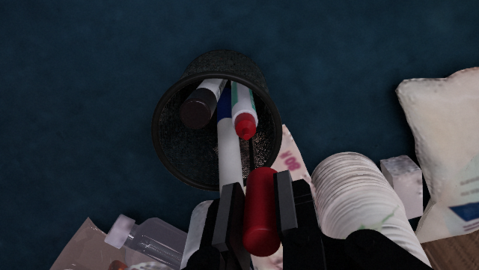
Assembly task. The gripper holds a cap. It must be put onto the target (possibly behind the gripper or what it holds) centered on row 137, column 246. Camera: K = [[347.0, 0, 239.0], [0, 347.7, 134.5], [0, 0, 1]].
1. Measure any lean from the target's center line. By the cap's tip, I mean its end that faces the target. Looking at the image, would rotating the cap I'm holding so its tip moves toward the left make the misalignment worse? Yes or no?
No

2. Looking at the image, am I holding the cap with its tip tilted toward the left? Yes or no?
No

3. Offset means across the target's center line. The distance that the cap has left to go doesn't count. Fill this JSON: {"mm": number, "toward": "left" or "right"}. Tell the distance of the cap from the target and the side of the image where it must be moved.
{"mm": 7.7, "toward": "left"}

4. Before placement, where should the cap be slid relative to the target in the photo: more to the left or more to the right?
It should be slid more to the left.

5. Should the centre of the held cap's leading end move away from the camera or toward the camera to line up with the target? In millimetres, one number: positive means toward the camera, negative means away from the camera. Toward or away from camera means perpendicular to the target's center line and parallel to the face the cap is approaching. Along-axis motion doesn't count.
8.8

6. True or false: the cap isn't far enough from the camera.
False

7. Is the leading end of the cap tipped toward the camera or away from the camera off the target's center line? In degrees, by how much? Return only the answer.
1.9° away

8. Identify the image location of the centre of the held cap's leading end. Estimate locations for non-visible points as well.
(264, 182)

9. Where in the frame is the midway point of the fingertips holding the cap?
(262, 204)

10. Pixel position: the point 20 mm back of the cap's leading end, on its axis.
(263, 206)

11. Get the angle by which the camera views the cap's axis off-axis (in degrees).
30.5

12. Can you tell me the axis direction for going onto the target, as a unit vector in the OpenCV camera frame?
[0.01, -0.41, 0.91]

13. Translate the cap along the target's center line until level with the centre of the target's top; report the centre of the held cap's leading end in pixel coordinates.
(261, 150)
